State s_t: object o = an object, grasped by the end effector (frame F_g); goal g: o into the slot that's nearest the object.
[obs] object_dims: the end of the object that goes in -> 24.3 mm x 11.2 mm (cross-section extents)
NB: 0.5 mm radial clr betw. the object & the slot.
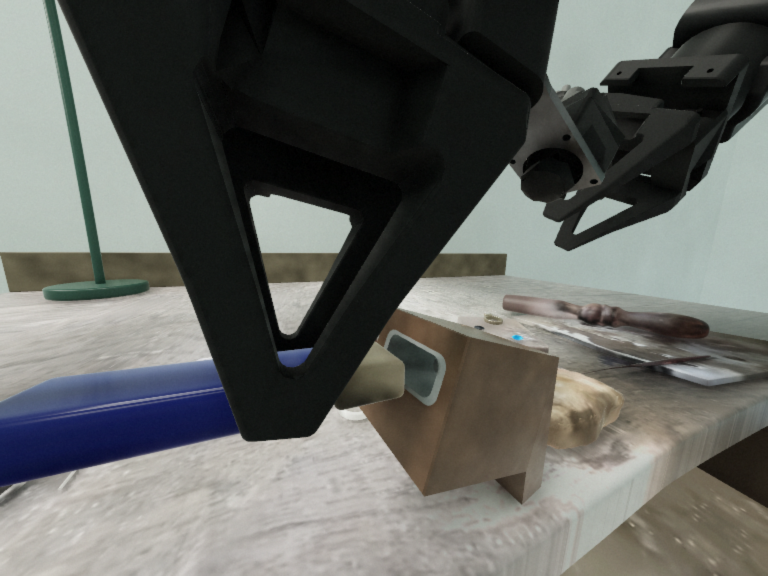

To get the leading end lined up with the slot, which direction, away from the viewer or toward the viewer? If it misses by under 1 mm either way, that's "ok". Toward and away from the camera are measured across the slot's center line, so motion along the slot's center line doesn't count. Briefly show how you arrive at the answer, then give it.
Leading end at [389, 366], slot at [407, 362]
Gap along the axis ≈ 4.8 mm
Pushed straight in, it lands at [401, 367]
Its miss has a component of 5.5 px away from the viewer
Scale that way ≈ 1.99 px/mm
Offset = 5.5 / 1.99 = 2.8 mm
=> toward

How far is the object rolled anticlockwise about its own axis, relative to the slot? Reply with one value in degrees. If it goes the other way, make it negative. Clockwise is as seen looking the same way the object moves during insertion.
4

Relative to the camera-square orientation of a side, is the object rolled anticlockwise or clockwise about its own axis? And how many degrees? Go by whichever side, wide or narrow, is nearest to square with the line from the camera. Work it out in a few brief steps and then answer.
Across its leading end, its midline runs from [389, 383] to [389, 349]
Square to the camera, that would run from [392, 384] to [387, 348]
So it's rolled about 23° clockwise
=> clockwise, 23 degrees

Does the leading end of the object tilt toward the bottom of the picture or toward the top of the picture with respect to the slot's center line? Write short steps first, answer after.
Leading end at [389, 366]
50 mm back along its center line: [192, 397]
If it were straight, that would be at [192, 345]
The difference has a component of 58.4 px toward the bottom of the picture
At about 5.03 px/mm, that's 58.4 / 5.03 = 11.6 mm
Its rear end leans asin(11.6 / 50) = 13° that way, so its leading end points toward the top of the picture
=> up

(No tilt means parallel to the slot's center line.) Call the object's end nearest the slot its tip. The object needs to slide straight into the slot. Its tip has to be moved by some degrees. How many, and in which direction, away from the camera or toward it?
12 degrees, away from the camera.

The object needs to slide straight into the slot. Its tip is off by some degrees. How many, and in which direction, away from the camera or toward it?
12 degrees, toward the camera.

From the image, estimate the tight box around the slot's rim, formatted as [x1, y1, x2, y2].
[384, 334, 438, 396]

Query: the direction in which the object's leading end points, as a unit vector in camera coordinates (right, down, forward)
[0.92, -0.02, 0.38]

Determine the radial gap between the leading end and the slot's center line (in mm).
3.2 mm
